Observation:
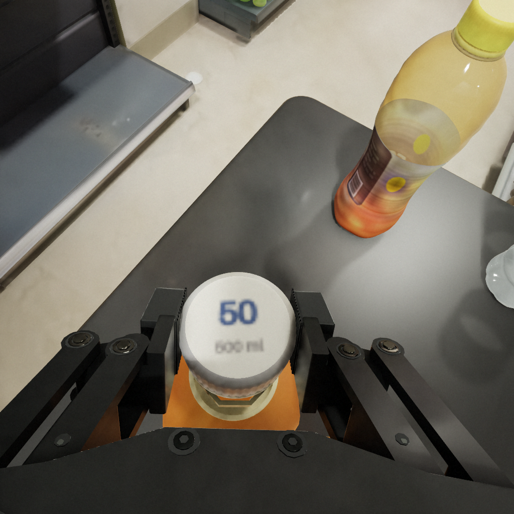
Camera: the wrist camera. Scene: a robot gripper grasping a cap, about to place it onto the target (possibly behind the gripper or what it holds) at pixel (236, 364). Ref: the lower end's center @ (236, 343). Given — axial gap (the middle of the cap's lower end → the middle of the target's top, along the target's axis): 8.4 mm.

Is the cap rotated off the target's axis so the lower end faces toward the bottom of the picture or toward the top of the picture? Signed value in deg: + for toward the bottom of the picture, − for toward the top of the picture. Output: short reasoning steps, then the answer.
Lower end at (236, 343)
20 mm back along its center line: (238, 324)
If it were straight, that would be at (239, 328)
The difference has a component of 4.2 px toward the top of the picture
At about 3.75 px/mm, that's 4.2 / 3.75 = 1.1 mm
Its top leans asin(1.1 / 20) = 3° that way, so its lower end points toward the bottom of the picture
So: +3
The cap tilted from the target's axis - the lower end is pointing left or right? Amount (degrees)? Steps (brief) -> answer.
Lower end at (236, 343)
20 mm back along its center line: (238, 324)
If it were straight, that would be at (239, 328)
The difference has a component of 1.7 px left
At about 3.79 px/mm, that's 1.7 / 3.79 = 0.4 mm
Its top leans asin(0.4 / 20) = 1° that way, so its lower end points right
So: right, 1 deg
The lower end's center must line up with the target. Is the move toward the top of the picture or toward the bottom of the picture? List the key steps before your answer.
Lower end at (236, 343), target at (236, 364)
Gap along the axis ≈ 8.4 mm
Pushed straight on, it lands at (235, 348)
Its miss has a component of 15.6 px toward the top of the picture
Scale that way ≈ 3.09 px/mm
Offset = 15.6 / 3.09 = 5.0 mm
So: down
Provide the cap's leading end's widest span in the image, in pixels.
104 px
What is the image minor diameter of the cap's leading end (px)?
103 px
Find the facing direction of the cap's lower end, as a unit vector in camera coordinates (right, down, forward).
[-0.07, 0.46, 0.88]
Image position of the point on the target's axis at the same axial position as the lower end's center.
(237, 360)
